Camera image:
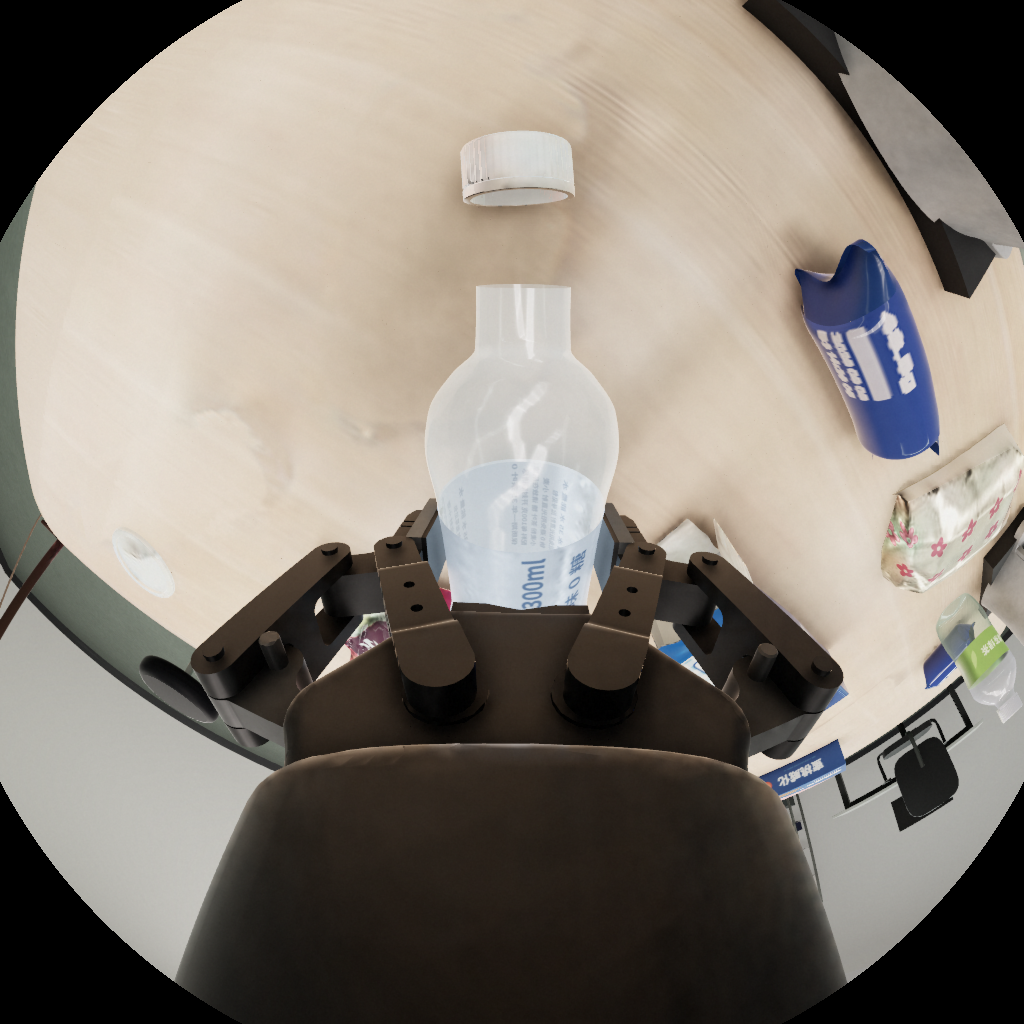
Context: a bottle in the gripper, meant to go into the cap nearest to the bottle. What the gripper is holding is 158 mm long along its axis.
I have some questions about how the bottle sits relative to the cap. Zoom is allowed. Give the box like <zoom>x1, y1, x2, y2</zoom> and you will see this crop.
<zoom>380, 160, 860, 640</zoom>
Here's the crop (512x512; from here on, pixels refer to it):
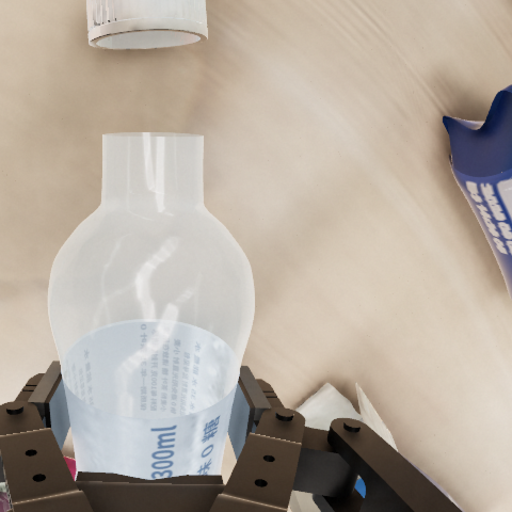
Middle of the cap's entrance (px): [148, 40]
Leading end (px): [152, 133]
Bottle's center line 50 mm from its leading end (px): [151, 307]
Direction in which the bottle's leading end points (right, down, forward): [0.00, -0.82, -0.57]
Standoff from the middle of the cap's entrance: 27 mm
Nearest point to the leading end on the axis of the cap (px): [154, 132]
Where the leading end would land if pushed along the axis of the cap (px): [146, 34]
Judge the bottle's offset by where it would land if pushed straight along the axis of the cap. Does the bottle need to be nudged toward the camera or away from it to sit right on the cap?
Away from it
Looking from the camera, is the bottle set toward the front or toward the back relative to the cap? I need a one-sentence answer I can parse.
It is set toward the front.
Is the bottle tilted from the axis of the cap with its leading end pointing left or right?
Right
